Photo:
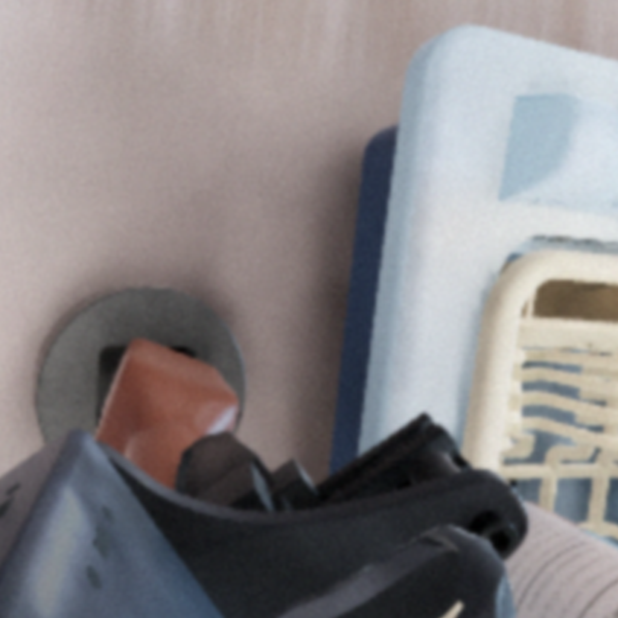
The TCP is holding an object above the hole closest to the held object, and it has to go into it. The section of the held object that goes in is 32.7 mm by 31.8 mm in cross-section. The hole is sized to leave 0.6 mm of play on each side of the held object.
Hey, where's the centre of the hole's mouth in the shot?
(146,394)

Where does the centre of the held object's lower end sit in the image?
(160,395)

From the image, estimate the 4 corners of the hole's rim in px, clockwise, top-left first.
(99,344), (197,347), (190,440), (93,442)

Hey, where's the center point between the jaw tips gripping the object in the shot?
(174,514)

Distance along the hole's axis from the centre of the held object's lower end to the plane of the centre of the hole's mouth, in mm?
Unclear from this far: roughly 0 to 25 mm. A closer look would settle it.

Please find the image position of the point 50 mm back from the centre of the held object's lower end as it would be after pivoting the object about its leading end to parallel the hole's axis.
(207,437)

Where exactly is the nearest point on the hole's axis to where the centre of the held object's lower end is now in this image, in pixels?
(151,399)

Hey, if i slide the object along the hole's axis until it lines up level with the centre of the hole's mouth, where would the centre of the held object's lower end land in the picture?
(155,390)

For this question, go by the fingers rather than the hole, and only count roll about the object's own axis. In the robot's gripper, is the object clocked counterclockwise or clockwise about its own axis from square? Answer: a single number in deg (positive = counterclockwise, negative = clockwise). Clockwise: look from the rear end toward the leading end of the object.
33

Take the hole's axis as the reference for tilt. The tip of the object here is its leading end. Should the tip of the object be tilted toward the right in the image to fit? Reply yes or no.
no

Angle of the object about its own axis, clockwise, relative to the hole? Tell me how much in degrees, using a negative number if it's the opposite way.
18

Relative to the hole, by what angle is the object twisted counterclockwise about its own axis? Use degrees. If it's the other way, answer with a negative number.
-18

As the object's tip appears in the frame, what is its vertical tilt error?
Tip tilted up

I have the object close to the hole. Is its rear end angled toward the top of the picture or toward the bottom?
Bottom
